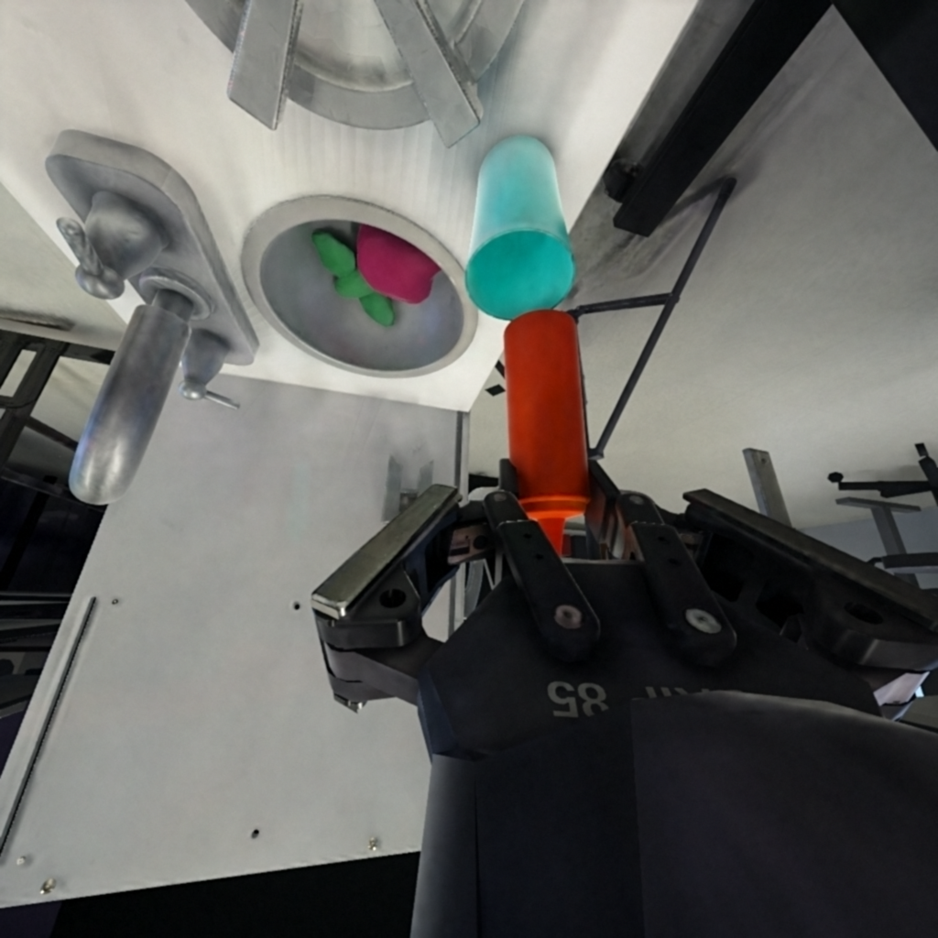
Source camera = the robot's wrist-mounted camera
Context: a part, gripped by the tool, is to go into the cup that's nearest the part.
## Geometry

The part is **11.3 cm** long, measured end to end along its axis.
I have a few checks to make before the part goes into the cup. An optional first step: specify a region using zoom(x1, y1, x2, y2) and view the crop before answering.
zoom(280, 170, 750, 640)
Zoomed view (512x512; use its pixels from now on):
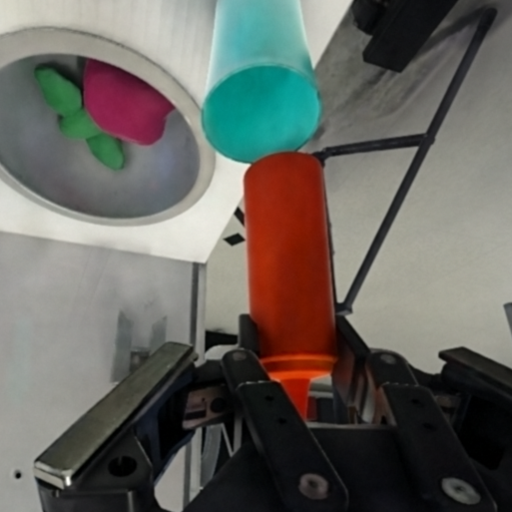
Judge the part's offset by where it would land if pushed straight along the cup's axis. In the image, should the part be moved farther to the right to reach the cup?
No
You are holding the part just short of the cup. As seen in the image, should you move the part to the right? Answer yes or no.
No
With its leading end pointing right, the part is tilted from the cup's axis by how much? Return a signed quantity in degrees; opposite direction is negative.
-1
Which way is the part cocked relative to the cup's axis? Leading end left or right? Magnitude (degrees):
1° left
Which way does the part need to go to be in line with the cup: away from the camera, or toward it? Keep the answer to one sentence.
It needs to go toward the camera.
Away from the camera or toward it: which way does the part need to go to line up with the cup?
toward
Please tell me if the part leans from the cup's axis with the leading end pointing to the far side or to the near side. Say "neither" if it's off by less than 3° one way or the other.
Near side
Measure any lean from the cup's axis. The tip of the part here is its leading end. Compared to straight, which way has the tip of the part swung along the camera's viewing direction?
Toward the camera
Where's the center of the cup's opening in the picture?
x=260, y=121
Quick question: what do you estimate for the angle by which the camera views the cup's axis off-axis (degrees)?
42
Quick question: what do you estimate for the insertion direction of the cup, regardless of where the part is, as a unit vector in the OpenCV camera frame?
[0.03, -0.94, 0.34]
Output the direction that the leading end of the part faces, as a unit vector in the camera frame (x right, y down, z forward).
[-0.01, -0.97, 0.23]
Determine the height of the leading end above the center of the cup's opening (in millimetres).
6.2
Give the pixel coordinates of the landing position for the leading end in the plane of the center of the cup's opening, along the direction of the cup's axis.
x=281, y=164
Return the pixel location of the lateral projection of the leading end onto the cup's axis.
x=260, y=132
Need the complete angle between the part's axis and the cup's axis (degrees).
7
